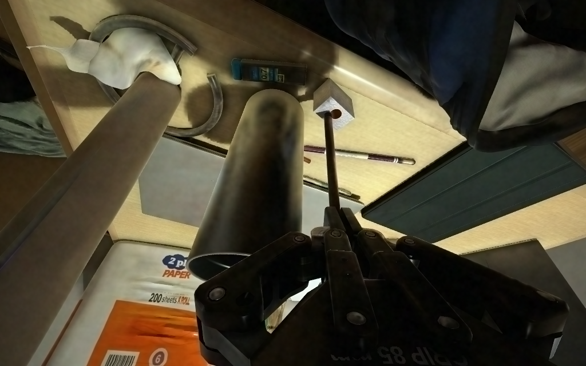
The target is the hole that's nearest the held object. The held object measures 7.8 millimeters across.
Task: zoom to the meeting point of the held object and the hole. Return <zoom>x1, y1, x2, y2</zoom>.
<zoom>260, 50, 360, 150</zoom>
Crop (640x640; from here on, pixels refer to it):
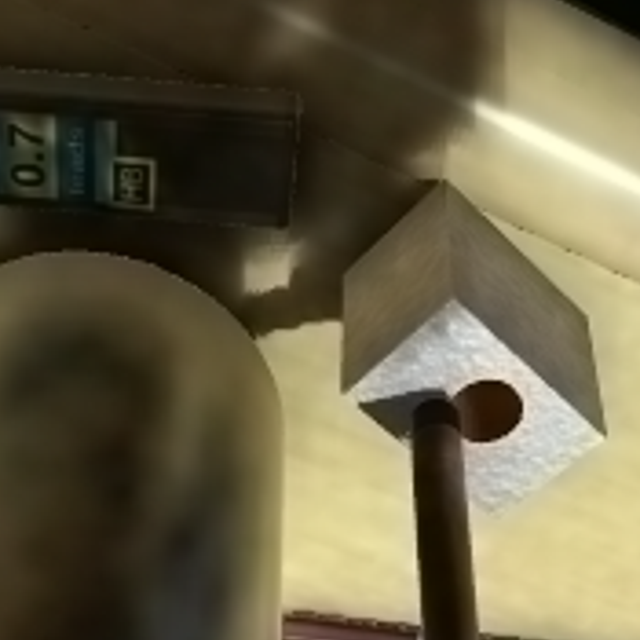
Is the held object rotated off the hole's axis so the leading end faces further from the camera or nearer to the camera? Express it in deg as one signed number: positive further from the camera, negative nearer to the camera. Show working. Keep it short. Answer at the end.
Leading end at (434, 415)
30 mm back along its center line: (444, 550)
If it were straight, that would be at (439, 538)
The difference has a component of 12.8 px further from the camera
At about 5.43 px/mm, that's 12.8 / 5.43 = 2.4 mm
Its back end leans asin(2.4 / 30) = 5° that way, so its leading end points nearer to the camera
Answer: -5
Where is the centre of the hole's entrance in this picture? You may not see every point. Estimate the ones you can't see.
(485, 411)
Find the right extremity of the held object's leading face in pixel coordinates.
(459, 411)
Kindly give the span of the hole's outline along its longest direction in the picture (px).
76 px
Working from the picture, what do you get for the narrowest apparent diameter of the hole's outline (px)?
62 px
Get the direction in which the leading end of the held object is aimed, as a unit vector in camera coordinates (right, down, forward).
[0.04, -0.82, 0.57]
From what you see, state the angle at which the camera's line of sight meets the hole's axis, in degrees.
35°
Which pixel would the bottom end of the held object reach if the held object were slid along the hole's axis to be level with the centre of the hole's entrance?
(433, 407)
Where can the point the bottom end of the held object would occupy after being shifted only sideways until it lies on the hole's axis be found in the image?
(486, 419)
